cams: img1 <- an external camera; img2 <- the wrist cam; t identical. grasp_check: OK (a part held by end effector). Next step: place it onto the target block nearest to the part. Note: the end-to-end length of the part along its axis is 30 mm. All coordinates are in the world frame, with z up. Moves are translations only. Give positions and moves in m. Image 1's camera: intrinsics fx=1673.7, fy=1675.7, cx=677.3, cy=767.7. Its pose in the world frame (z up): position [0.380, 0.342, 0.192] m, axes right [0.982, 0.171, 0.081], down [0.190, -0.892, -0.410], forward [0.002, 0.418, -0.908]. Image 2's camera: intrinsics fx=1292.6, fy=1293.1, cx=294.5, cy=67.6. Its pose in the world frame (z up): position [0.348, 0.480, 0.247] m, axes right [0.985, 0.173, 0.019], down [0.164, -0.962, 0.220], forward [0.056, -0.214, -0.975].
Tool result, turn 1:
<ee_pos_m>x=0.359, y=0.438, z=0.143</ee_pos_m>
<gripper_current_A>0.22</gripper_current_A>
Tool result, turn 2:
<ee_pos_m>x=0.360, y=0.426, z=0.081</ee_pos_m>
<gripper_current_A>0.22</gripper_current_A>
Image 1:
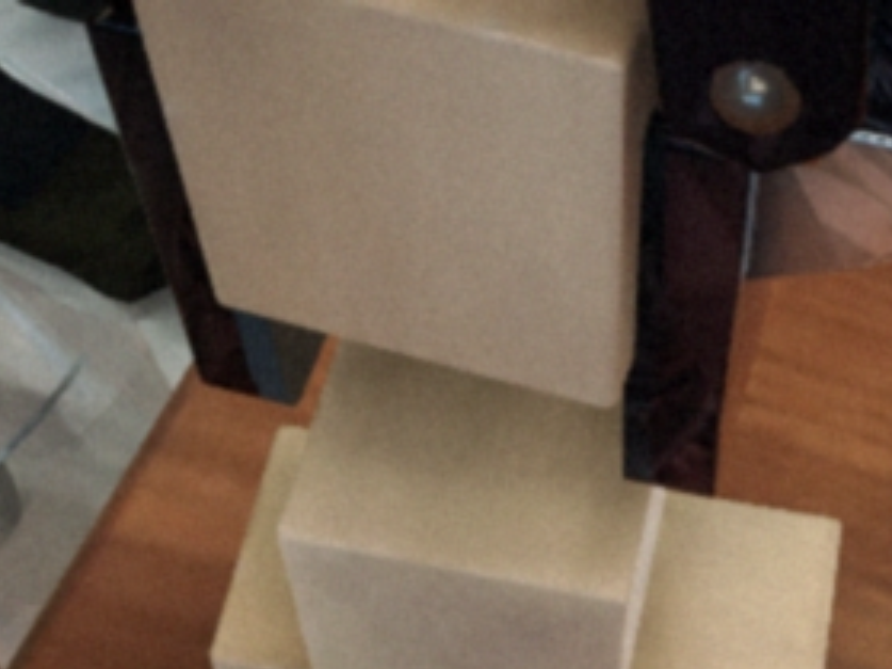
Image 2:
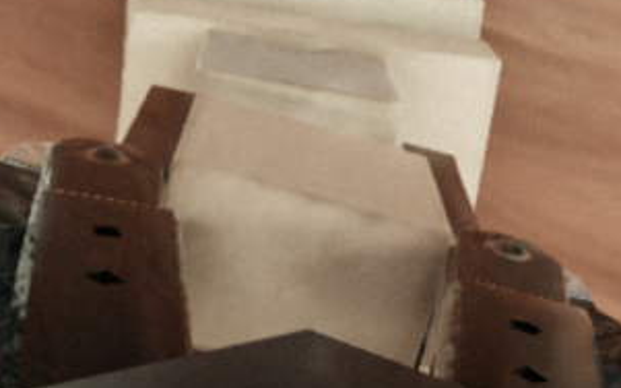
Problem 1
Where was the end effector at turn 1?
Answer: x=0.359, y=0.438, z=0.143
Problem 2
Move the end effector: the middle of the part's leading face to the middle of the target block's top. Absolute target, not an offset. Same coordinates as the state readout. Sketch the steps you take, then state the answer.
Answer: Now at x=0.360, y=0.426, z=0.081
Move by x=0.001, y=-0.001, z=-0.023
x: 0.360 + 0.001 = 0.361
y: 0.426 - 0.001 = 0.425
z: 0.081 - 0.023 = 0.058
Answer: x=0.361, y=0.425, z=0.058
